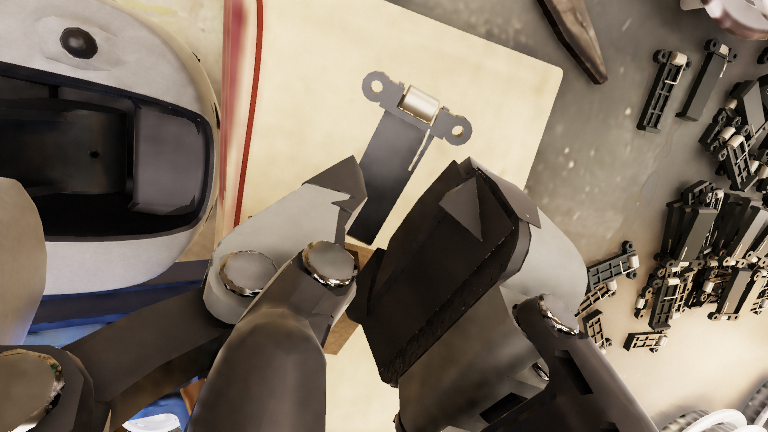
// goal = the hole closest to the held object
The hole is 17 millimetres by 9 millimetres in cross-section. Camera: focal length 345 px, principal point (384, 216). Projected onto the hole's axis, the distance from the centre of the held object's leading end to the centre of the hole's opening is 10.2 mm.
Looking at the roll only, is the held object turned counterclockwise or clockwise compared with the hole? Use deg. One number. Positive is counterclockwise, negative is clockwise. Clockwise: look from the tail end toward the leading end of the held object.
-16

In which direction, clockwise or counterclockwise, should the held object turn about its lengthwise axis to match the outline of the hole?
counterclockwise

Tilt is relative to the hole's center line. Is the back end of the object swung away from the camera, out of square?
Yes

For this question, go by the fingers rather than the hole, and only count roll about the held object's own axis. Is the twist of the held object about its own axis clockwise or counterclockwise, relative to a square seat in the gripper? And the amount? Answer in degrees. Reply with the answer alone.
clockwise, 11°

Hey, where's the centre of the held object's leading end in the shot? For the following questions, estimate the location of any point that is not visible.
(349, 233)

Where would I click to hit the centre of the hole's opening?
(336, 254)

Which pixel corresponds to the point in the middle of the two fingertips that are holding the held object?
(368, 195)

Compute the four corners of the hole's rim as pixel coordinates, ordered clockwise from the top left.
(312, 239), (357, 251), (360, 270), (311, 258)

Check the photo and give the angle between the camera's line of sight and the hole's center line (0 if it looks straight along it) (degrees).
50°

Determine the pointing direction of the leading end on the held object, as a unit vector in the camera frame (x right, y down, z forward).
[-0.45, 0.78, 0.43]

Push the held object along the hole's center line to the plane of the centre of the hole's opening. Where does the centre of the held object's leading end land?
(337, 255)

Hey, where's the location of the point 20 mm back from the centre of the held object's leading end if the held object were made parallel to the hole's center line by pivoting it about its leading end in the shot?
(377, 185)

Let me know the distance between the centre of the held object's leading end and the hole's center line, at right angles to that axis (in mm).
0.3 mm
